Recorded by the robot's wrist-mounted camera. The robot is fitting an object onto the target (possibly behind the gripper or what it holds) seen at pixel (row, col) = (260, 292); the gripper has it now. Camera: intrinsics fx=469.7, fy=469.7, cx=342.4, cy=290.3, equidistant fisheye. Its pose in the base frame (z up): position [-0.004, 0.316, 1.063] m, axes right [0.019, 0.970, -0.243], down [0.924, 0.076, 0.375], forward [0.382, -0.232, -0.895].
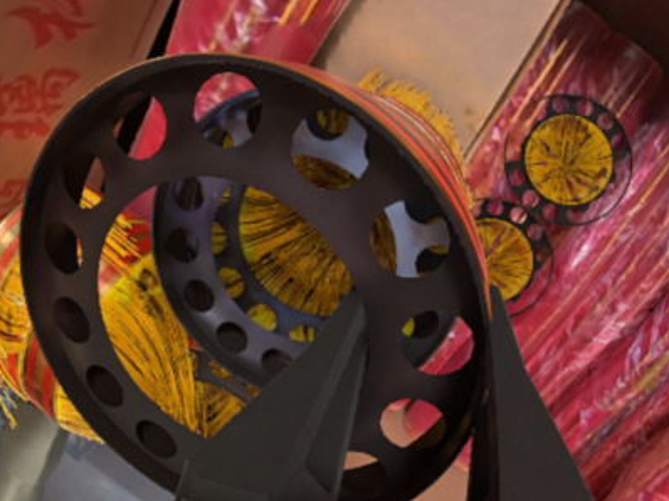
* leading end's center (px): (245,302)
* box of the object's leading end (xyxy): [73, 58, 486, 476]
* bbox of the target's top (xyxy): [150, 83, 468, 403]
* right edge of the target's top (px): (468,275)
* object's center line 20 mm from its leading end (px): (219,328)
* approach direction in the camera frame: [0.24, -0.37, 0.89]
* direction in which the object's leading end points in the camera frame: [0.24, -0.39, 0.89]
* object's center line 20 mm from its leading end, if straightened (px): (219,327)
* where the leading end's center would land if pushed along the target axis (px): (301,250)
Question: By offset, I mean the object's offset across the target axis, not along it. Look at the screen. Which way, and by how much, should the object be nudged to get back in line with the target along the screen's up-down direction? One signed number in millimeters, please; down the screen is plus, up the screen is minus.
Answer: +5.4 mm
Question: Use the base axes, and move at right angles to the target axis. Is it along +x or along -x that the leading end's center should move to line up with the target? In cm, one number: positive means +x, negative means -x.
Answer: 0.53
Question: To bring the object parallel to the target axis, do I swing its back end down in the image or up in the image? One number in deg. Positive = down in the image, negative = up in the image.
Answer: -1
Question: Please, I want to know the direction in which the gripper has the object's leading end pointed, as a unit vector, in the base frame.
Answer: [-0.02, 0.00, -1.00]
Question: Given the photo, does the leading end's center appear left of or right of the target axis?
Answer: right
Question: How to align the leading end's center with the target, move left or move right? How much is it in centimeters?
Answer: 0.51 cm left
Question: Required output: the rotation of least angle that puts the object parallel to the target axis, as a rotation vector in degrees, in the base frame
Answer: [0, -1, 0]
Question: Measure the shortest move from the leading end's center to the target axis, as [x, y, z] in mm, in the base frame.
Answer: [5.3, -5.2, 0.0]
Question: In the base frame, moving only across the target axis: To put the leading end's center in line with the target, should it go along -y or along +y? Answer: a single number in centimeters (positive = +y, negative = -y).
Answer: -0.52
